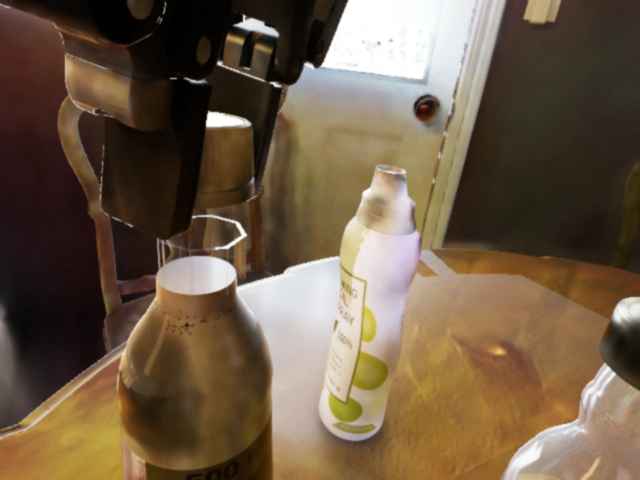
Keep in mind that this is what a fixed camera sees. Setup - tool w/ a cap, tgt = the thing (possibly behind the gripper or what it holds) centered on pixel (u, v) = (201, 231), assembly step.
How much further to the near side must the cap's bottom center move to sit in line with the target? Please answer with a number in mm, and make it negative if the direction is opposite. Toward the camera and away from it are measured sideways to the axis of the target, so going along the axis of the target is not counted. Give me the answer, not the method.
-4.1
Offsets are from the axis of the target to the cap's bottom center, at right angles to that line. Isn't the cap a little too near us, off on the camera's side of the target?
Yes
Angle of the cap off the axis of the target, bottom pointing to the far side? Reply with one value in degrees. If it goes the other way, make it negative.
-1
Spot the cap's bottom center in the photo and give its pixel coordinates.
[195, 189]
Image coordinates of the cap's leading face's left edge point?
[132, 189]
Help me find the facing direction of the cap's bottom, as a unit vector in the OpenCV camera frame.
[-0.09, 0.91, 0.40]
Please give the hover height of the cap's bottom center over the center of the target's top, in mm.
15.2 mm
